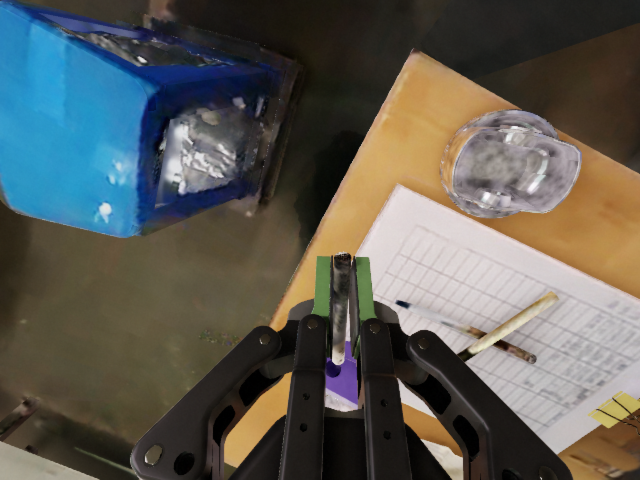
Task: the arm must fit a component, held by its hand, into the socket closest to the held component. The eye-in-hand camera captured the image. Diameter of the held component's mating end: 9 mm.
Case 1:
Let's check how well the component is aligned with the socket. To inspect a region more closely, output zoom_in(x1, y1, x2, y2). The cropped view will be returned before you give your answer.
zoom_in(280, 310, 380, 410)
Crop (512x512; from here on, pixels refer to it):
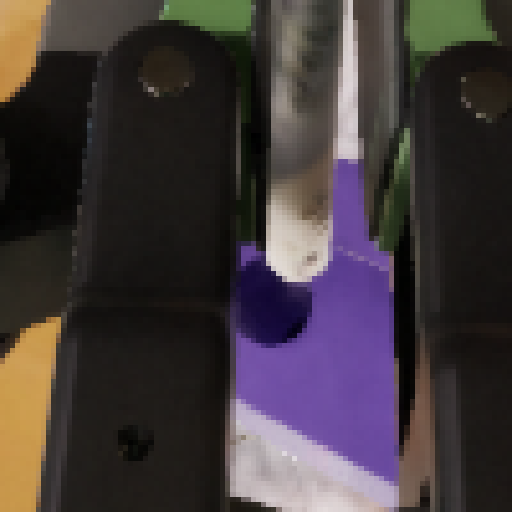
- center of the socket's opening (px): (270, 300)
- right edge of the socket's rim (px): (313, 297)
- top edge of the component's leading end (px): (296, 221)
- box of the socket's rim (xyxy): [228, 255, 312, 346]
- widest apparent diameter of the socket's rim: 92 px
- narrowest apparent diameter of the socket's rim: 85 px
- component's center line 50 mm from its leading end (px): (305, 36)
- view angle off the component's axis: 28.6 deg
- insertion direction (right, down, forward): [0.23, 0.58, 0.78]
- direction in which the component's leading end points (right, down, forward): [0.02, 0.77, 0.64]
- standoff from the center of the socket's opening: 12 mm
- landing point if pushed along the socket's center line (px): (312, 273)
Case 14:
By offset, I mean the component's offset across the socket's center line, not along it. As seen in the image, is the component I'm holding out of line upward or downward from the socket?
upward
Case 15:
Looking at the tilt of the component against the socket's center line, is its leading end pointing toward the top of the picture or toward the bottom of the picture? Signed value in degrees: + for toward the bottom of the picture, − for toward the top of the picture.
+13.9
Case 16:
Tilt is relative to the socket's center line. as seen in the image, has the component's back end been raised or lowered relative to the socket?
it's been raised.
